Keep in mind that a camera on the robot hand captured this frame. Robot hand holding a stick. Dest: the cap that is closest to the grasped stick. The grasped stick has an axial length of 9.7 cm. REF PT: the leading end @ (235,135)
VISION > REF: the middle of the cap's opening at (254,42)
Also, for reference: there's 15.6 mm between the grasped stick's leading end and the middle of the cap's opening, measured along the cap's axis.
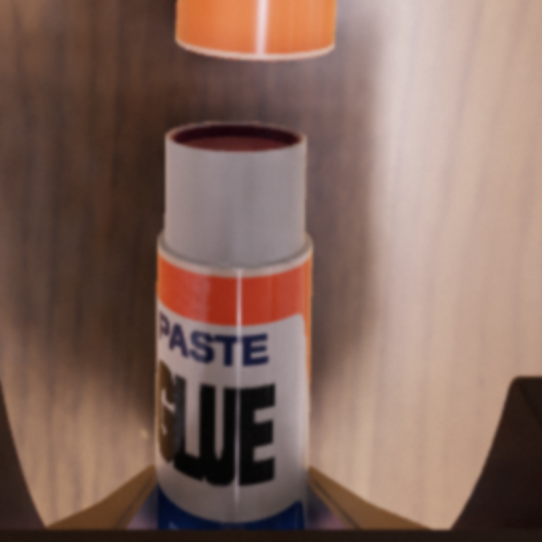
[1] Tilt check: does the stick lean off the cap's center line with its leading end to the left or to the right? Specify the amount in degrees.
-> left, 1°
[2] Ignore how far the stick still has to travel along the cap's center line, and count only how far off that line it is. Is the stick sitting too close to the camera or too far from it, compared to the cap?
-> Too close
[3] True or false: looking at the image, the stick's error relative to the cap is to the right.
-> False
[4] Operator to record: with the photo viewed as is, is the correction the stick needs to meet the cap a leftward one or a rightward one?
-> Rightward
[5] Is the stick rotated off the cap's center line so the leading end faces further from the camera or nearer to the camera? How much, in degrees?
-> further, 6°
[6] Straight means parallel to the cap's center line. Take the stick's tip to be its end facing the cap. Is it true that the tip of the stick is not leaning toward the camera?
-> Yes
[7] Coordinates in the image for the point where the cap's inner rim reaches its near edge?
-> (254,59)
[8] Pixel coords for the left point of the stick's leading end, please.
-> (166,133)
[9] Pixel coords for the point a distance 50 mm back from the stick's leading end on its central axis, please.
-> (232,416)
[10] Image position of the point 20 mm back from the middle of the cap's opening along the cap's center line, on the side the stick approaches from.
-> (250,152)
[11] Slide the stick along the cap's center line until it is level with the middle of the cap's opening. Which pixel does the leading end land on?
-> (238,46)
